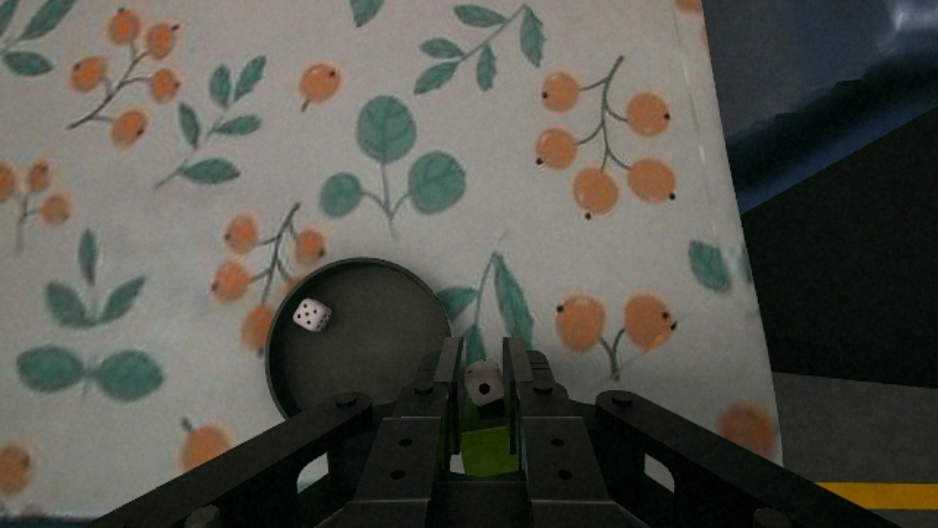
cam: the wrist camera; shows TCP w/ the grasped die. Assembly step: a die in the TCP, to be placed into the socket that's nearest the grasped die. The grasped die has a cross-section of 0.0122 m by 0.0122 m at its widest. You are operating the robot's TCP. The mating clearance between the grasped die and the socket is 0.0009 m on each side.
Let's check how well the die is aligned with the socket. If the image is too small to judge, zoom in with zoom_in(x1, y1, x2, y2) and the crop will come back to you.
zoom_in(410, 340, 560, 490)
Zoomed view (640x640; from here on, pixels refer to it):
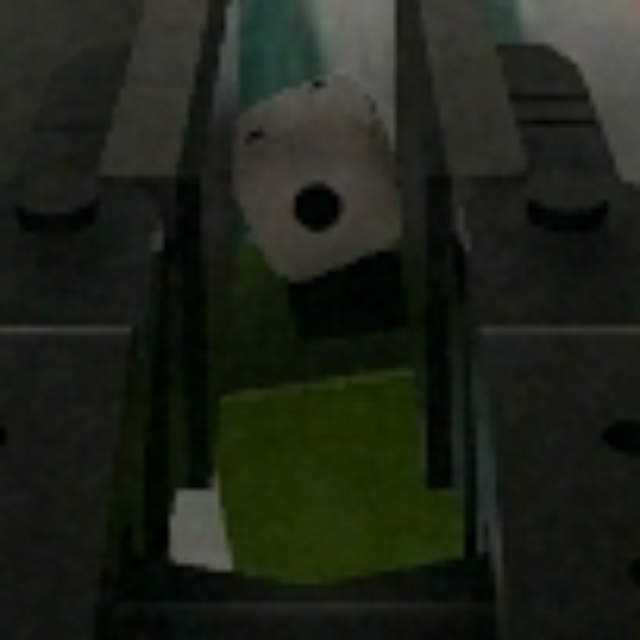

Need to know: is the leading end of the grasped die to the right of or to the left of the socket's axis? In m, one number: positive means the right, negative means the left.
-0.0012

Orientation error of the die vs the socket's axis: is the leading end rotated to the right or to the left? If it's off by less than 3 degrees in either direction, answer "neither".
right

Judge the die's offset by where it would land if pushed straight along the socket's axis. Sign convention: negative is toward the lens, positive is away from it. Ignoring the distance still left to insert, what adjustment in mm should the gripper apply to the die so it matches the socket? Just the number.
-1.7

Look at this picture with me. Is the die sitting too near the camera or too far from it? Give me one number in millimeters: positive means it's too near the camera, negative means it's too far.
-1.7 mm

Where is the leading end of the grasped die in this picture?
(348, 239)

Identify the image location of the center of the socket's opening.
(371, 290)

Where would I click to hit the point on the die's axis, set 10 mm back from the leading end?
(297, 133)

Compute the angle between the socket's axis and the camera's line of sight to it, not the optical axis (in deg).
64 degrees

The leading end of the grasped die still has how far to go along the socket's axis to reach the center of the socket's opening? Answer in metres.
0.0038 m

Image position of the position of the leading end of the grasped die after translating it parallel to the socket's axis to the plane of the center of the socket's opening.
(355, 283)
